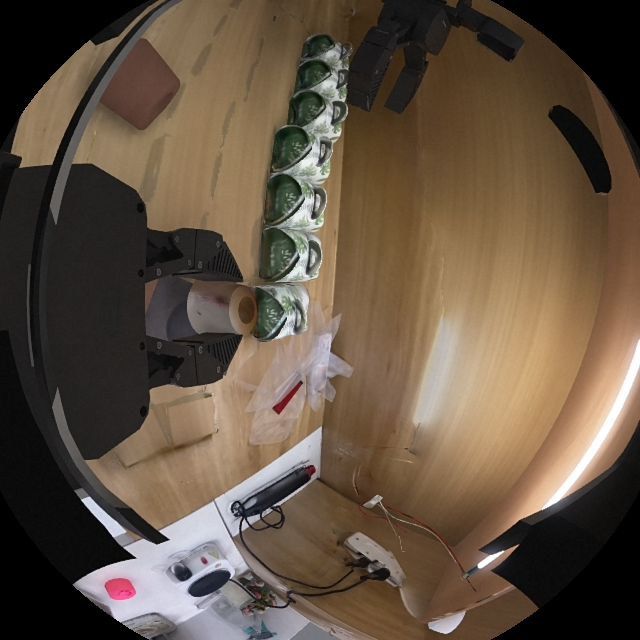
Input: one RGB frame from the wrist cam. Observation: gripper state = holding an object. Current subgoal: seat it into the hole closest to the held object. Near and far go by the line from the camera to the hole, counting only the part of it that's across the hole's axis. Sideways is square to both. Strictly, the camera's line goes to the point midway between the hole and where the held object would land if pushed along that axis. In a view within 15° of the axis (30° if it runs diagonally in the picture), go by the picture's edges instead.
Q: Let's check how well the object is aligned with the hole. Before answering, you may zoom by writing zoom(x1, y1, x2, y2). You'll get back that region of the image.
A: zoom(90, 220, 270, 400)
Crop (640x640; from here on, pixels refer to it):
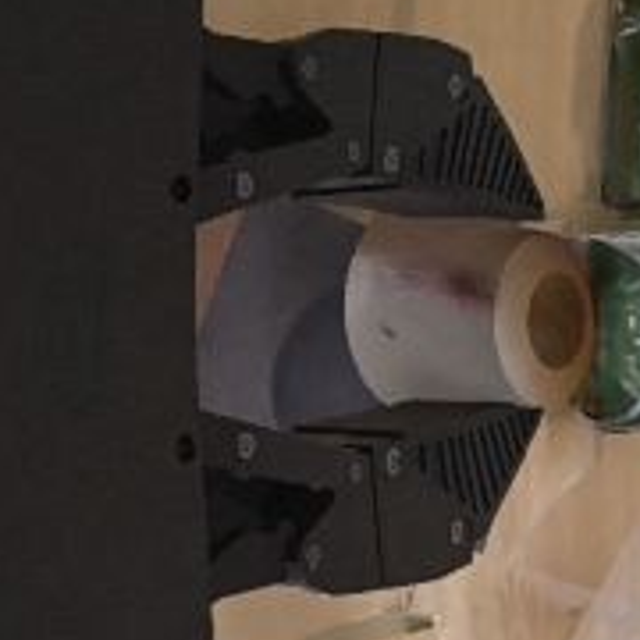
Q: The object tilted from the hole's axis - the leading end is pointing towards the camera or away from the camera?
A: Towards
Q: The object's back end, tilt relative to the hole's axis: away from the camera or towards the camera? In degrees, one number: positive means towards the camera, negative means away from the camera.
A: -11.7
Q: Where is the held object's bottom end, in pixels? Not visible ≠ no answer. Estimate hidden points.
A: (420, 306)
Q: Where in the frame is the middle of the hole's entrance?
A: (365, 381)
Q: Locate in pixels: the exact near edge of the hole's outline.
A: (282, 340)
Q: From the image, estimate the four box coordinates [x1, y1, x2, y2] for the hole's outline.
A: [271, 280, 451, 478]
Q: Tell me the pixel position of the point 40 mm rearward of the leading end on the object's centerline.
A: (547, 305)
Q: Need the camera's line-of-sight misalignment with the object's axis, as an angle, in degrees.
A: 45.1 degrees
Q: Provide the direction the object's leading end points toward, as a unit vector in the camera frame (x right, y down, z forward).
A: [-0.94, -0.03, 0.33]
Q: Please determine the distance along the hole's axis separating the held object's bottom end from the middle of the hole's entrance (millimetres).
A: 21.4 mm
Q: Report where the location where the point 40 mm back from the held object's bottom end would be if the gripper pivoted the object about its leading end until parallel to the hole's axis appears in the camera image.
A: (504, 341)
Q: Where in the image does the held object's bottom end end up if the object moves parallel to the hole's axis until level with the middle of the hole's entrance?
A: (385, 291)
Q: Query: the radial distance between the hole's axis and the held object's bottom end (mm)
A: 25.0 mm
